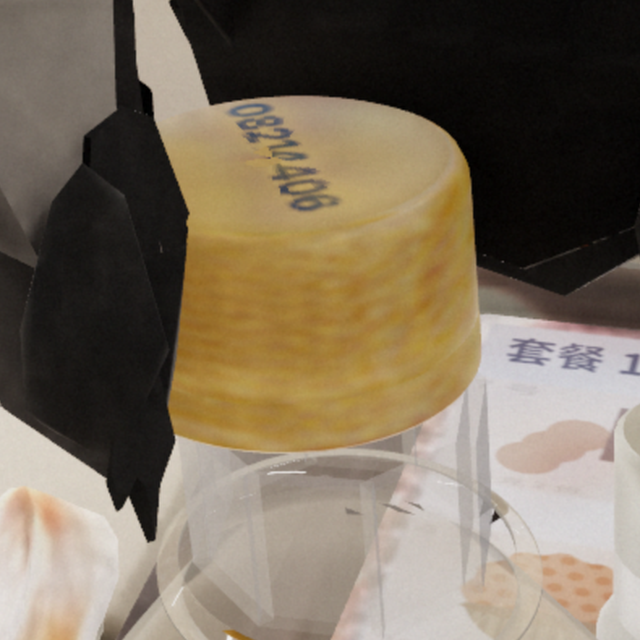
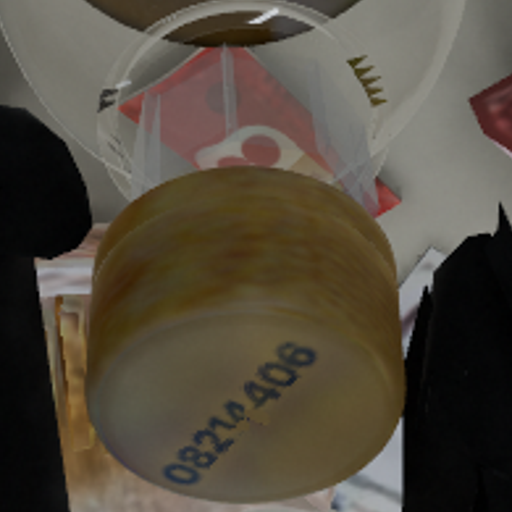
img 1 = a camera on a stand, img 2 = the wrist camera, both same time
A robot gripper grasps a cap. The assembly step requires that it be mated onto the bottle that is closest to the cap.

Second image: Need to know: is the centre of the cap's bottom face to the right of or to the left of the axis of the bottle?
Left

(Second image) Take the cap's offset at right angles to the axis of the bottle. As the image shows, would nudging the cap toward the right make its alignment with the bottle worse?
No

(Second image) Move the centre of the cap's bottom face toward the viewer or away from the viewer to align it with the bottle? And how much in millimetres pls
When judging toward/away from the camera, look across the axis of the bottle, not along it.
Toward, 5 mm

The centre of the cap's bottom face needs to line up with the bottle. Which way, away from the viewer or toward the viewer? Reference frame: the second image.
Toward

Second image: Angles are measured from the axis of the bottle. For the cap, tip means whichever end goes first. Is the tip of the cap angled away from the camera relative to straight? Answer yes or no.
no

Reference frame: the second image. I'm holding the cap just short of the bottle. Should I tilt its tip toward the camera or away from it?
Away from the camera.

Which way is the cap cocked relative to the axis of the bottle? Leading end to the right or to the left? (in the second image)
Right

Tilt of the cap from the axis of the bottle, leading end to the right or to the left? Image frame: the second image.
Right
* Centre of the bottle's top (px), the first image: (331, 400)
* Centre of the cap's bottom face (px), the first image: (288, 355)
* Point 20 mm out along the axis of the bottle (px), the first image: (315, 169)
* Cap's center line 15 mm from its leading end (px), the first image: (275, 184)
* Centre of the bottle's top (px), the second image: (254, 229)
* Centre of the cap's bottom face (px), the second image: (245, 280)
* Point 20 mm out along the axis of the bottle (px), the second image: (265, 382)
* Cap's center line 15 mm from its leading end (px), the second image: (246, 397)
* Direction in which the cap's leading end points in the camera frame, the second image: [-0.04, -0.74, 0.67]
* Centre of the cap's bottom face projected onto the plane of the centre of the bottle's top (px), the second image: (245, 270)
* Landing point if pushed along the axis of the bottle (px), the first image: (290, 371)

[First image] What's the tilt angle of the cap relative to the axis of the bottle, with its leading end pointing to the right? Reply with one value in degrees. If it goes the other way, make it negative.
0

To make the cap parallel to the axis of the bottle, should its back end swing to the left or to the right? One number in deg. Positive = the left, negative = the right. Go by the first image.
0
